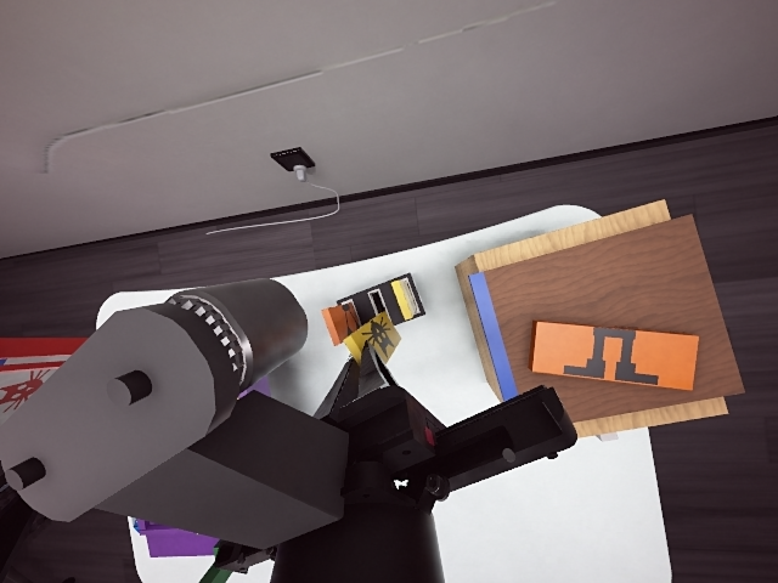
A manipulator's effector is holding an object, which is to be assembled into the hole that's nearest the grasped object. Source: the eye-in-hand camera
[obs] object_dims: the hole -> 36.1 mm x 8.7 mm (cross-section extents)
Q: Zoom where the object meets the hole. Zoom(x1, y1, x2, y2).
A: zoom(310, 250, 440, 380)
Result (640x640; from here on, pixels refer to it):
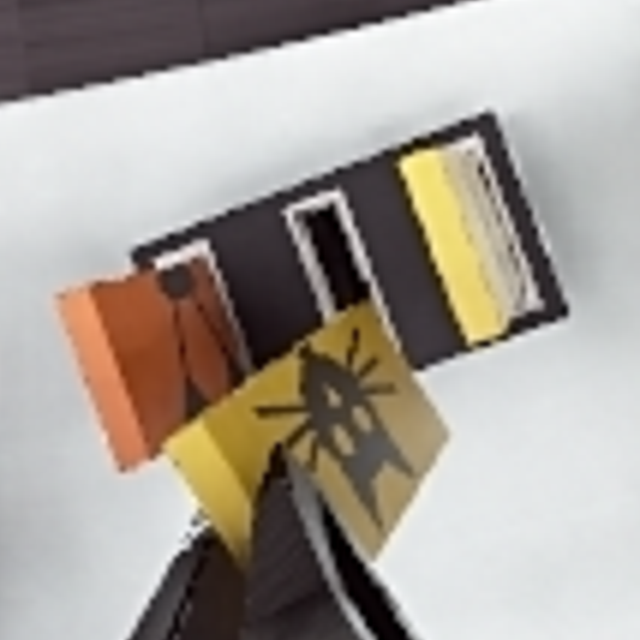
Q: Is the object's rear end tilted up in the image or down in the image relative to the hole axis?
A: down
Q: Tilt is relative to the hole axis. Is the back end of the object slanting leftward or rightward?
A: It slants leftward.
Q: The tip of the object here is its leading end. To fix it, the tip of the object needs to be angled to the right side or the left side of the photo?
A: It needs to be angled to the left side.
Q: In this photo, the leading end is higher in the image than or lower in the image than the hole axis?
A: lower
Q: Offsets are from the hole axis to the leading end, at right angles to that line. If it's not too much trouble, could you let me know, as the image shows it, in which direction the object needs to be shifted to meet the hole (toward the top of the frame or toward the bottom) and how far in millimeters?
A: Toward the top of the frame, 17.2 mm
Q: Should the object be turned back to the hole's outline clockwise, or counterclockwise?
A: clockwise
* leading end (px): (396, 374)
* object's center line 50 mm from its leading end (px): (330, 445)
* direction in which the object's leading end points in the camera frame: [0.23, -0.10, 0.97]
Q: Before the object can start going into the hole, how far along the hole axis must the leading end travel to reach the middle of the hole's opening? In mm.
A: Unclear from nearly end-on: probably 7 to 36 mm. A side view would help.
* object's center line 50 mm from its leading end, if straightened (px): (354, 424)
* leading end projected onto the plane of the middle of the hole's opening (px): (409, 358)
